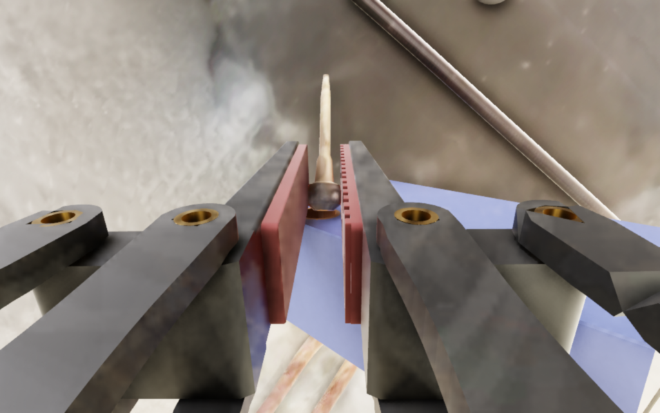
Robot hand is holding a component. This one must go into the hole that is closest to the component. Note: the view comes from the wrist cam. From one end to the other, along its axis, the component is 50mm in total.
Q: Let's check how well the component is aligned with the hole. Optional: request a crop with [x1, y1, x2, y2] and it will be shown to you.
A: [210, 80, 420, 290]
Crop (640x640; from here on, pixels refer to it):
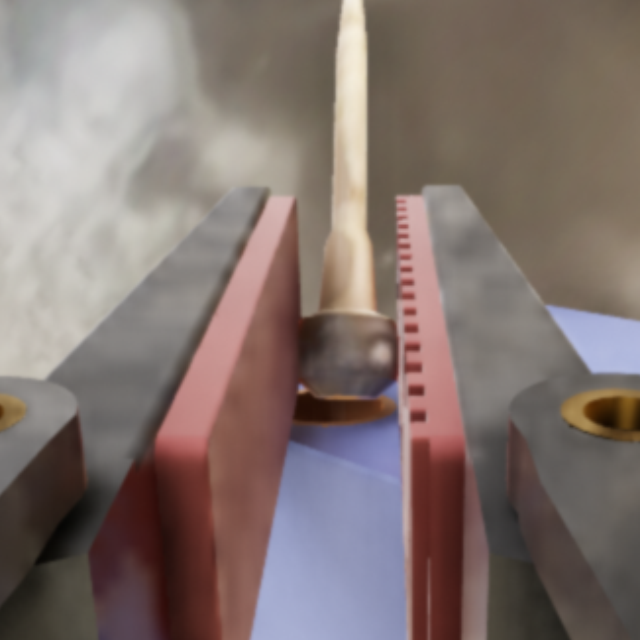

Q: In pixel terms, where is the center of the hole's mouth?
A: (327, 406)

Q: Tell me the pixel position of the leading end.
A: (346, 398)

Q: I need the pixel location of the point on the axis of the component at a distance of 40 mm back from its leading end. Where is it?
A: (351, 62)

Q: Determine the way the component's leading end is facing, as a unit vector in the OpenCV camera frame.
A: [-0.02, 1.00, -0.06]

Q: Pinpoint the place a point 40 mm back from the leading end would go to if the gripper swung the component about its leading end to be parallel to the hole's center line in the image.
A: (343, 37)

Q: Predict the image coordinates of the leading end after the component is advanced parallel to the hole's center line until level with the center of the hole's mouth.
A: (346, 417)

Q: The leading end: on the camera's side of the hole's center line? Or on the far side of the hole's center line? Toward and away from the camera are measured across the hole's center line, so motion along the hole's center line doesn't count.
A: Camera's side

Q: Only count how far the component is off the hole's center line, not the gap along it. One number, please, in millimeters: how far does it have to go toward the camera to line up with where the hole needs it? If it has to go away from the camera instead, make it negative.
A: -4.5 mm

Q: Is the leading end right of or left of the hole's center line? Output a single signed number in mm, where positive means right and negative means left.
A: +2.3

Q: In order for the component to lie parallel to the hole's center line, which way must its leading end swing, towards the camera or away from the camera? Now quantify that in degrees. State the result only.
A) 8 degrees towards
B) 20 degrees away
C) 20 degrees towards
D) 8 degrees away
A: B

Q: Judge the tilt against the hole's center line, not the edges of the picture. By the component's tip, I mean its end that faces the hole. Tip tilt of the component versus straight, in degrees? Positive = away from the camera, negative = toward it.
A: -20°

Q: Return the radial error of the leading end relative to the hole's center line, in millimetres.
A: 5.1 mm
